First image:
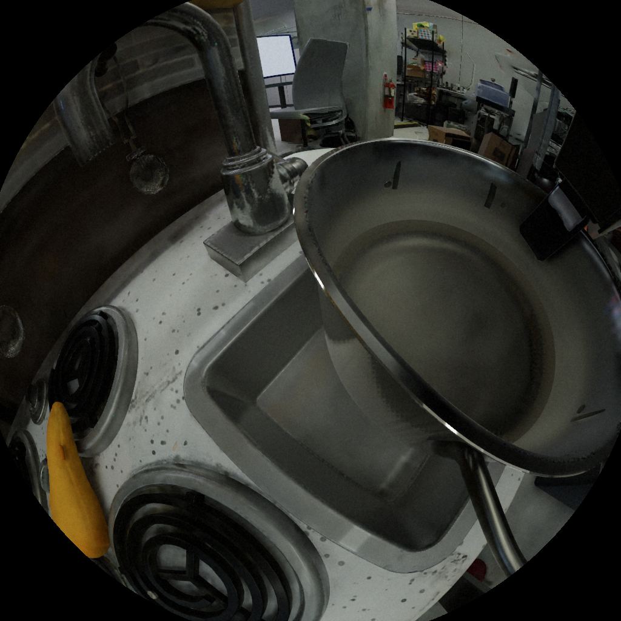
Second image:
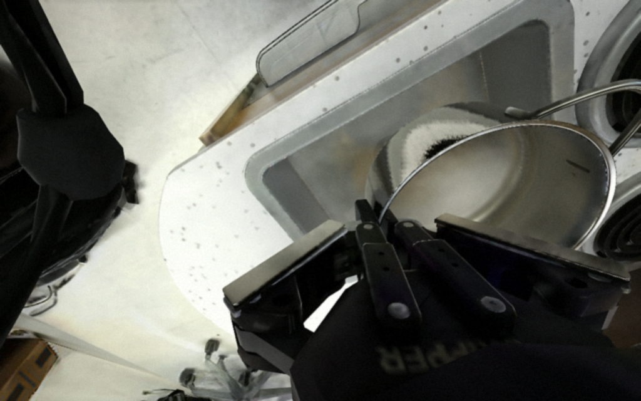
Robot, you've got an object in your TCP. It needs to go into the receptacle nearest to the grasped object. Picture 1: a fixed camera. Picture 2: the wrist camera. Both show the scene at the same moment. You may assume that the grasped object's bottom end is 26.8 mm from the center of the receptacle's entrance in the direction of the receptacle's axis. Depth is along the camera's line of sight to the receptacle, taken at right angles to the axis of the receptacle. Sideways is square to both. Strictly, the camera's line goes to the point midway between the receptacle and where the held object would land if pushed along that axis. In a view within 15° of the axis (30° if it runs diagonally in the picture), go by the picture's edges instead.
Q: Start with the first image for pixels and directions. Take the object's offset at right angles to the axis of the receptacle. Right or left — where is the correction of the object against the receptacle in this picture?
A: Left
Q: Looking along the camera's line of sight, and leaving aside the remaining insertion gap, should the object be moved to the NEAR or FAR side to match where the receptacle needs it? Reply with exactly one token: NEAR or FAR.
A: FAR
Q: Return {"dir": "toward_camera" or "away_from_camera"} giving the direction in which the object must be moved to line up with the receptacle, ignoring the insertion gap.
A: {"dir": "away_from_camera"}
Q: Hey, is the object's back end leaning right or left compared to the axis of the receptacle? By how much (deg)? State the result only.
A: Right, 1°
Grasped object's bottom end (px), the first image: [448, 324]
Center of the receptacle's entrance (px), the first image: [419, 316]
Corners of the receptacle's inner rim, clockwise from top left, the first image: [195, 379], [386, 198], [529, 273], [425, 557]
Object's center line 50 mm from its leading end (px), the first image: [504, 244]
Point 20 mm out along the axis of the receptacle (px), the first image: [430, 296]
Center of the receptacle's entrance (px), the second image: [413, 184]
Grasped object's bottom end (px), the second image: [440, 179]
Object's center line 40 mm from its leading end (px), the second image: [466, 211]
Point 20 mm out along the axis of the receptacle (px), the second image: [422, 196]
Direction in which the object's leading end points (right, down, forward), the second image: [-0.04, -0.57, 0.82]
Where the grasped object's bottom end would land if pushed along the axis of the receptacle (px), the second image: [426, 163]
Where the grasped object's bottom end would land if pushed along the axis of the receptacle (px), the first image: [429, 347]
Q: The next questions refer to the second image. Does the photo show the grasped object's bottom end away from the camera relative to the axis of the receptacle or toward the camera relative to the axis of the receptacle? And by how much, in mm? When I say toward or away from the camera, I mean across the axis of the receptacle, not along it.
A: Toward, 11 mm
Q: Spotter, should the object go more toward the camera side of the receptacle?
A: No
